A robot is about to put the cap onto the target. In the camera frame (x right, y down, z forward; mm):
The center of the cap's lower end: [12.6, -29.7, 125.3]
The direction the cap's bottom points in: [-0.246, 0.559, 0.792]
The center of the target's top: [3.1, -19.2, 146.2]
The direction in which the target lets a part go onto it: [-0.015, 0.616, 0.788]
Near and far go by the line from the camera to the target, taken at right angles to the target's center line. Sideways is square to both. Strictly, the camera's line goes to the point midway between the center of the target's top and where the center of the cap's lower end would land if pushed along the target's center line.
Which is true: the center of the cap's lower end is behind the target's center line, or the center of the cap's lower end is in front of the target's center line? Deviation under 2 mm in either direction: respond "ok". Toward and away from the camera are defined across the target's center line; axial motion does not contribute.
In front

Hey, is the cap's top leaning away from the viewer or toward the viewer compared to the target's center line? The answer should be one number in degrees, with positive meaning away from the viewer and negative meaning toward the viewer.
-1.6

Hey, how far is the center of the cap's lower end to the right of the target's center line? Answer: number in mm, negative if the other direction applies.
+10

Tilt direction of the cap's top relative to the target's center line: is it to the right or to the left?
Right
